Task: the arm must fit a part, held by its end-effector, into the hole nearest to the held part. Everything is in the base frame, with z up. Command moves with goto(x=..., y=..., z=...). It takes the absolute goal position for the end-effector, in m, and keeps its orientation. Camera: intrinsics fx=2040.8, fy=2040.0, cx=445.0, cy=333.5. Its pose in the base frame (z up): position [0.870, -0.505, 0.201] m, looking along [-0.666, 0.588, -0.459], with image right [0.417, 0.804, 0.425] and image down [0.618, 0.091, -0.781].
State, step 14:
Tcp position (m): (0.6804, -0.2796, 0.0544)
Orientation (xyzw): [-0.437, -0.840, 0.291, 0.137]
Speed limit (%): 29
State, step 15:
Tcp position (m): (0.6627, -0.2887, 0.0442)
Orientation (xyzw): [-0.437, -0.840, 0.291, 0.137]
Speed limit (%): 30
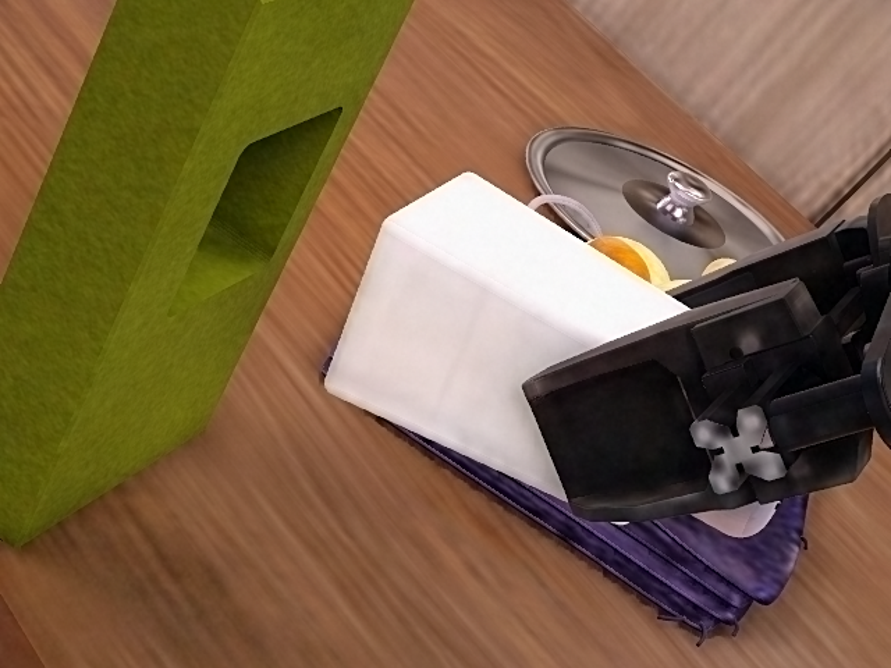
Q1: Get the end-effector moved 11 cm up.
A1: goto(x=0.6627, y=-0.2887, z=0.1542)

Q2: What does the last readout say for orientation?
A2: [-0.437, -0.840, 0.291, 0.137]
